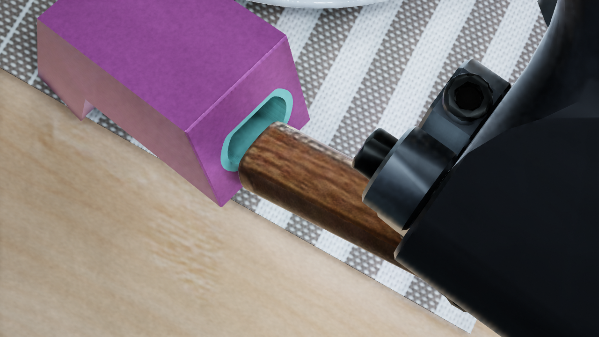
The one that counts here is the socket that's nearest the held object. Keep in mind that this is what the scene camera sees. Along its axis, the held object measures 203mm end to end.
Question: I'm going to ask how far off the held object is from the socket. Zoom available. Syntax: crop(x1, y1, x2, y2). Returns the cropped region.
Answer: crop(130, 70, 340, 280)
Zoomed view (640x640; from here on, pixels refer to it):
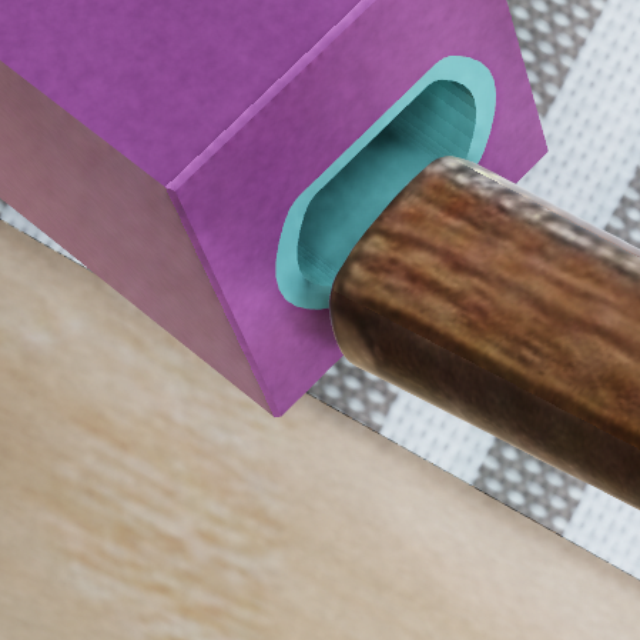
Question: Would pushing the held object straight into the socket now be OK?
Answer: No. Tilt the held object's back end 8 degrees toward the bottom of the picture and 5 degrees away from the viewer, pivoting on its leading end. Shift the held object 4.3 mm toward the top of the picture and 1.7 mm toward the viewer. Then slide it straight in.
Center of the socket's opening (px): (388, 183)
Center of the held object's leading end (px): (389, 250)
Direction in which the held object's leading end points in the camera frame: [-0.76, -0.39, 0.52]
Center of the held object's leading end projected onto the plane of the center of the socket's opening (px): (365, 232)
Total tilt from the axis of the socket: 9 degrees
